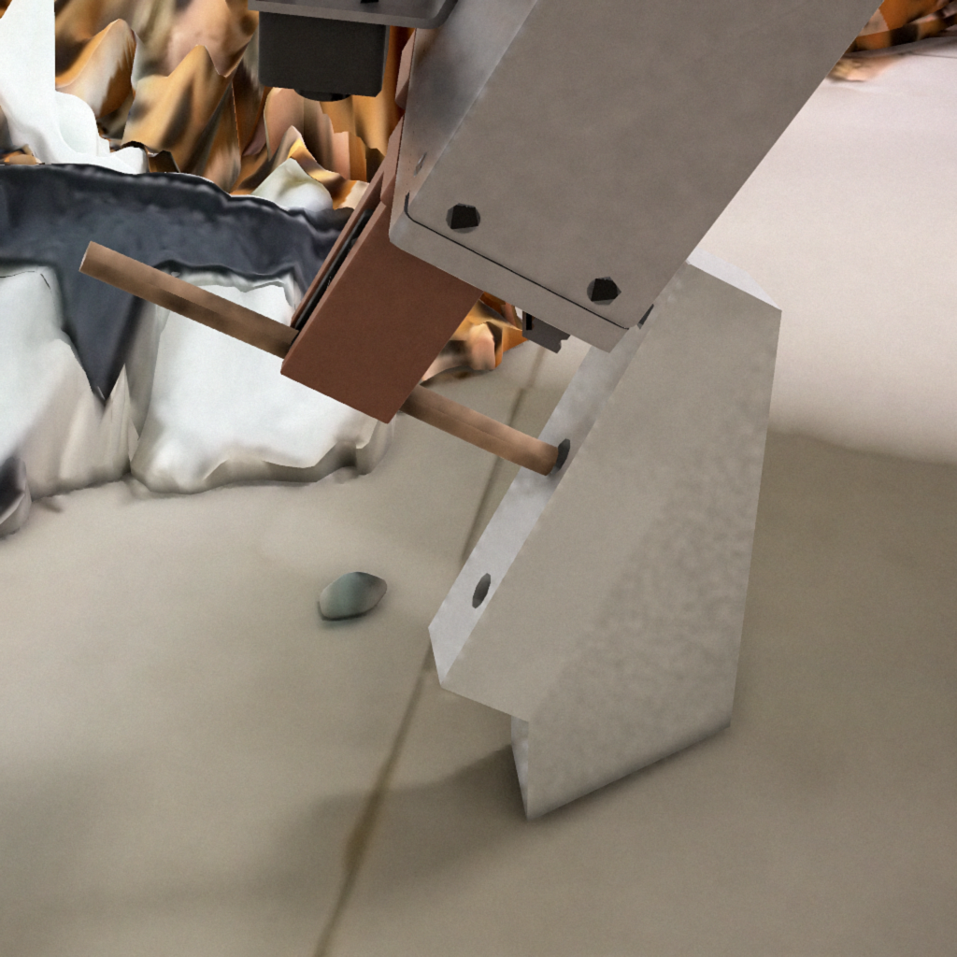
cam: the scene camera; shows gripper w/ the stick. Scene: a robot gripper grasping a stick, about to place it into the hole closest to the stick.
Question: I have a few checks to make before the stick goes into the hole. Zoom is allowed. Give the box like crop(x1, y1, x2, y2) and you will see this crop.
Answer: crop(450, 360, 610, 520)
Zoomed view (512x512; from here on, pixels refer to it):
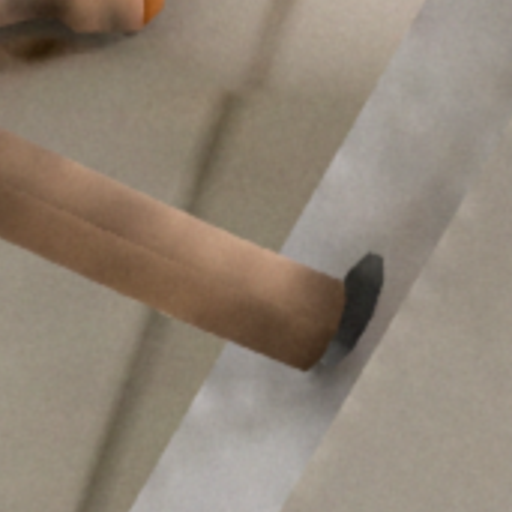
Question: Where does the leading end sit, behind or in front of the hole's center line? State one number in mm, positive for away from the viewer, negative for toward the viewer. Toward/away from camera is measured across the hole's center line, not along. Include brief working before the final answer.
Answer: Leading end at [321, 326], hole at [351, 308]
Gap along the axis ≈ 1.0 mm
Pushed straight in, it lands at [333, 331]
Its miss has a component of 7.1 px away from the viewer
Scale that way ≈ 4.66 px/mm
Offset = 7.1 / 4.66 = 1.5 mm
So: 1.5
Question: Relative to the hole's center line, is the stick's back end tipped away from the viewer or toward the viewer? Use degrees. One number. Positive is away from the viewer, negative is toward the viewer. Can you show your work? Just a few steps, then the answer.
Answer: If it were straight, the stick would be seen about 70° from end-on
It's seen about 72° from end-on
Its back end leans 72 - 70 = 2° away from the viewer, so its leading end points toward the viewer
So: 2
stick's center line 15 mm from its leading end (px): [140, 247]
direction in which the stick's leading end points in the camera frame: [0.88, 0.38, 0.28]
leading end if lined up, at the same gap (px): [340, 303]
